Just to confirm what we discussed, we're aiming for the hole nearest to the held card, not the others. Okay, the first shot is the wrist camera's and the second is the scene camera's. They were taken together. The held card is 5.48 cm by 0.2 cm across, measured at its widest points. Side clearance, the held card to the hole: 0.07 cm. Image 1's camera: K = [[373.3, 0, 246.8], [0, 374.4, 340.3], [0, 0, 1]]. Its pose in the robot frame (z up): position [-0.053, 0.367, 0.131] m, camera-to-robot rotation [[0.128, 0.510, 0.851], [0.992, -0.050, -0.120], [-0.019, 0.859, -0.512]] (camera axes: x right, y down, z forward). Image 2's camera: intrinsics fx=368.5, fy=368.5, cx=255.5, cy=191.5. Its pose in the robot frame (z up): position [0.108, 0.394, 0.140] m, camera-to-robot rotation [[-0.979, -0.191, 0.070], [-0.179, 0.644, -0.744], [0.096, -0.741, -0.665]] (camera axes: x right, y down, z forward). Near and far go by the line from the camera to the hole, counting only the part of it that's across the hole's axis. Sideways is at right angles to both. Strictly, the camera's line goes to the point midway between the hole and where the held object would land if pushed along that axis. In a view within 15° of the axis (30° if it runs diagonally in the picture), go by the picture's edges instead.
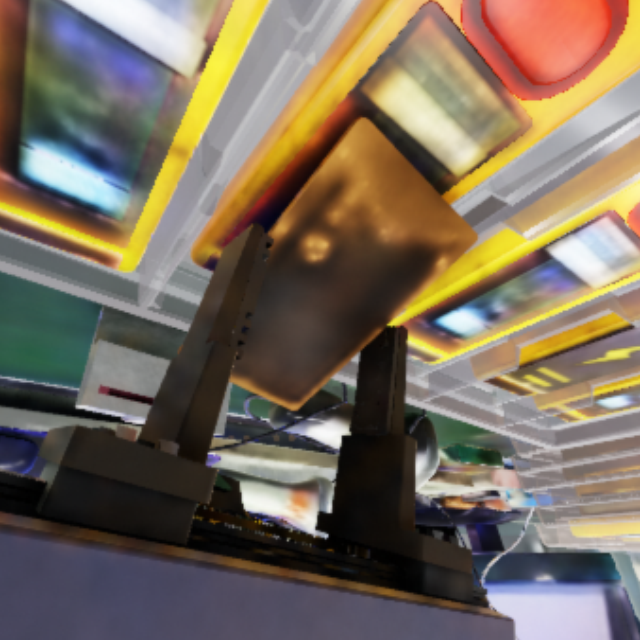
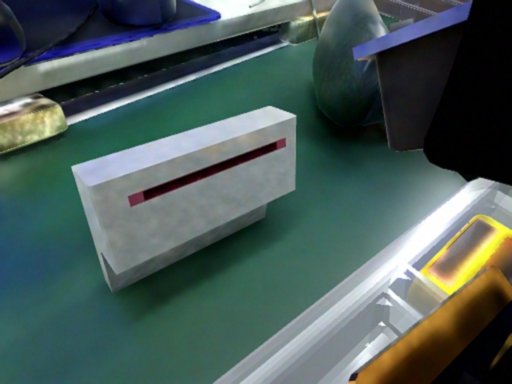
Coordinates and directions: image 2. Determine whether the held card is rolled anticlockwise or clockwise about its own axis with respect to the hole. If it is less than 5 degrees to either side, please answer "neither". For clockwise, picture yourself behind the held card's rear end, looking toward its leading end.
Clockwise

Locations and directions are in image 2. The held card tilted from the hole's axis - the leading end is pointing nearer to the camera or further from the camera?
Nearer

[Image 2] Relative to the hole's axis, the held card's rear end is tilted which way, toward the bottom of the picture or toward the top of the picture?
Down
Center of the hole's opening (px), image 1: (159, 403)
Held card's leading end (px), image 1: (240, 385)
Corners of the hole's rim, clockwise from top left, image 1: (109, 387), (205, 411), (204, 417), (107, 394)
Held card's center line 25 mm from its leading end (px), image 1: (283, 338)
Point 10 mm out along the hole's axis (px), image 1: (166, 402)
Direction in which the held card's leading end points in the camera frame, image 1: [-0.60, 0.69, 0.42]
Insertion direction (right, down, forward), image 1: [-0.55, 0.21, 0.81]
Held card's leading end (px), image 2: (433, 310)
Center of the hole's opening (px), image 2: (217, 168)
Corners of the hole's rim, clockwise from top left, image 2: (142, 191), (276, 141), (276, 149), (144, 200)
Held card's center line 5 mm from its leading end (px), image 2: (448, 333)
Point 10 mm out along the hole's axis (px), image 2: (233, 178)
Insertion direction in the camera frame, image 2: [-0.62, -0.39, 0.68]
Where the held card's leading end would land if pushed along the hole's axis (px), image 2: (217, 170)
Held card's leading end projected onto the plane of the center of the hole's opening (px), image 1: (160, 402)

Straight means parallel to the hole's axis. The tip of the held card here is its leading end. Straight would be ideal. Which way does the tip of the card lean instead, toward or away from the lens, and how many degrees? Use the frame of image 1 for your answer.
Toward the lens, 21°

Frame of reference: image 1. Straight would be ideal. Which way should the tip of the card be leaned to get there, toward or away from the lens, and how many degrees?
Away from the lens, 21°
